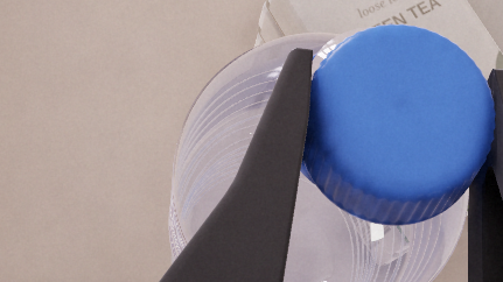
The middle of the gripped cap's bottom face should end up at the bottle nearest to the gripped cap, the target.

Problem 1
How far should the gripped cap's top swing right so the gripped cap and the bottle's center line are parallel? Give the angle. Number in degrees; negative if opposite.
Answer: 5
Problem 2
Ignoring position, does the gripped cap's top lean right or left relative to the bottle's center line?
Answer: Left
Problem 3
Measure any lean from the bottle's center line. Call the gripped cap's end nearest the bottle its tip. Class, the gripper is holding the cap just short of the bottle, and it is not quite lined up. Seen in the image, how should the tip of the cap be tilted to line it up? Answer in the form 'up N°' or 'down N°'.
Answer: up 3°
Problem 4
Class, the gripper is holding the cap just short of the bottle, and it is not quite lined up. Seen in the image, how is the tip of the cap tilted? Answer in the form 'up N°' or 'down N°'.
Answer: down 3°
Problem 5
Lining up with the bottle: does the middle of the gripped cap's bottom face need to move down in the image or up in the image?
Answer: Up
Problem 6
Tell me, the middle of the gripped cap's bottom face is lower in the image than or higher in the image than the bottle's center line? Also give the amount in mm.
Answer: Lower, 9.0 mm
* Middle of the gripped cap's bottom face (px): x=390, y=136
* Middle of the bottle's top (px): x=378, y=95
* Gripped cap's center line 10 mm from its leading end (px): x=400, y=113
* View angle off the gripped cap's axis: 22 deg
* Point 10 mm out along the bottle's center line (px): x=393, y=74
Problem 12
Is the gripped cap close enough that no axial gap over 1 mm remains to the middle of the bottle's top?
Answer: No
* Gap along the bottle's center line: 5.8 mm
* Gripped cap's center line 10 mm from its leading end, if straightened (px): x=406, y=116
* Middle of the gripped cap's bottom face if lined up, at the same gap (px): x=387, y=83
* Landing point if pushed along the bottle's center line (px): x=381, y=146
